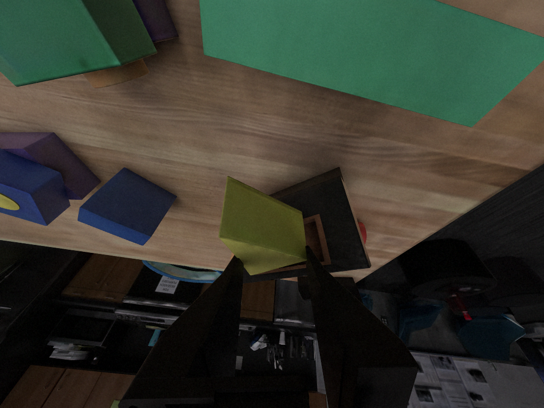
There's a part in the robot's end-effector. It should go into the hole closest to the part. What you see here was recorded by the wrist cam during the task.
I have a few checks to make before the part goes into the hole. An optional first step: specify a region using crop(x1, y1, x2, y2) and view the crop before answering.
crop(180, 130, 430, 380)
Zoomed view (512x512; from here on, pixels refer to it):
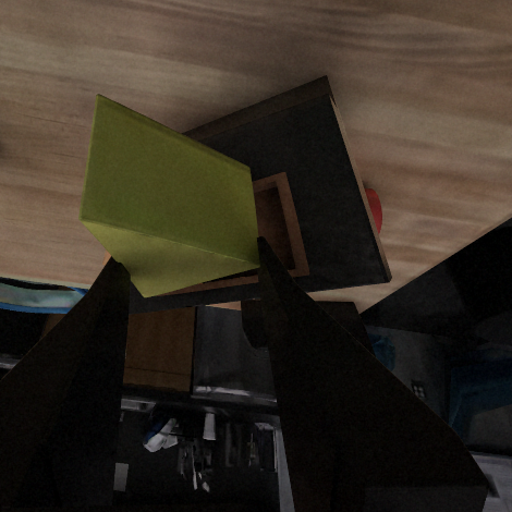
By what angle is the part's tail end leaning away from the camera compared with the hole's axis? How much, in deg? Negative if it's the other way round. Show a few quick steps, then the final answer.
If it were straight, the part would be seen about 30° from end-on
It's seen about 50° from end-on
Its tail end leans 50 - 30 = 20° further from the camera, so its leading end points nearer to the camera
Answer: 20
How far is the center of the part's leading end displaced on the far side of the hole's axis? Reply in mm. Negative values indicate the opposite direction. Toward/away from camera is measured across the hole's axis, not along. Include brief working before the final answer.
Leading end at (195, 238), hole at (216, 238)
Gap along the axis ≈ 27.7 mm
Pushed straight in, it lands at (222, 238)
Its miss has a component of 5.7 px nearer to the camera
Scale that way ≈ 1.75 px/mm
Offset = 5.7 / 1.75 = 3.3 mm
Answer: -3.3
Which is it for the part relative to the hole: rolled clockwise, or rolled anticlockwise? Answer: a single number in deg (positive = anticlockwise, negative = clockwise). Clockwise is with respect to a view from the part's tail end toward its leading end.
3
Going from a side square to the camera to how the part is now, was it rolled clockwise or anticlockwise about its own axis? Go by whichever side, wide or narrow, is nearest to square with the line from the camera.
anticlockwise
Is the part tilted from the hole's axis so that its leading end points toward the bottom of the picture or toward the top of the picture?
down
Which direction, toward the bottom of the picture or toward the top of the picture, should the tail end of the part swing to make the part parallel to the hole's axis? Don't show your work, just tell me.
down
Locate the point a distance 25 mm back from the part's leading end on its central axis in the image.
(149, 226)
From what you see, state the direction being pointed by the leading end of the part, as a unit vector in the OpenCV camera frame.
[0.75, 0.33, 0.57]
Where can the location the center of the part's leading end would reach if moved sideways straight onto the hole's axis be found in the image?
(188, 237)
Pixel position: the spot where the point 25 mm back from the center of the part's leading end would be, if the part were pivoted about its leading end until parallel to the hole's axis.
(162, 237)
